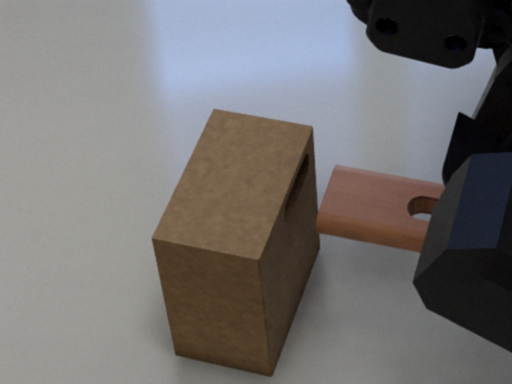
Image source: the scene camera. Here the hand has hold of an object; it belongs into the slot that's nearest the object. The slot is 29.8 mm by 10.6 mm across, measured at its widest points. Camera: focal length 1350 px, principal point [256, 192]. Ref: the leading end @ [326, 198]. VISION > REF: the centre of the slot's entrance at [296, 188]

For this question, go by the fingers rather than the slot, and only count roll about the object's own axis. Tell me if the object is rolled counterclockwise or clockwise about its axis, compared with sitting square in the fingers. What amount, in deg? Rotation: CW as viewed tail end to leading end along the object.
counterclockwise, 2°
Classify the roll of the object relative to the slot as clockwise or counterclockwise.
counterclockwise
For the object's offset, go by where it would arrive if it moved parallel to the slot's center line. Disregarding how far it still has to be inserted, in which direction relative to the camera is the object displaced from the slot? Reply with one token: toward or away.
away
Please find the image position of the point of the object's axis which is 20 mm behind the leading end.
[381, 208]
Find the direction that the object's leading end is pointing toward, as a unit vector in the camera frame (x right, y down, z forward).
[-0.95, -0.18, 0.25]
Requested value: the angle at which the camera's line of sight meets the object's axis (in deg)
79°
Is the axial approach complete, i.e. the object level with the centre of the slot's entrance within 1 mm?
no
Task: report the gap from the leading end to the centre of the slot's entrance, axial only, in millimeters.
10 mm
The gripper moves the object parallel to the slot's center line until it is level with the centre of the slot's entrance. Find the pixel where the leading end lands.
[299, 193]
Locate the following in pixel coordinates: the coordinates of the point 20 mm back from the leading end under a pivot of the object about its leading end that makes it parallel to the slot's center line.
[381, 208]
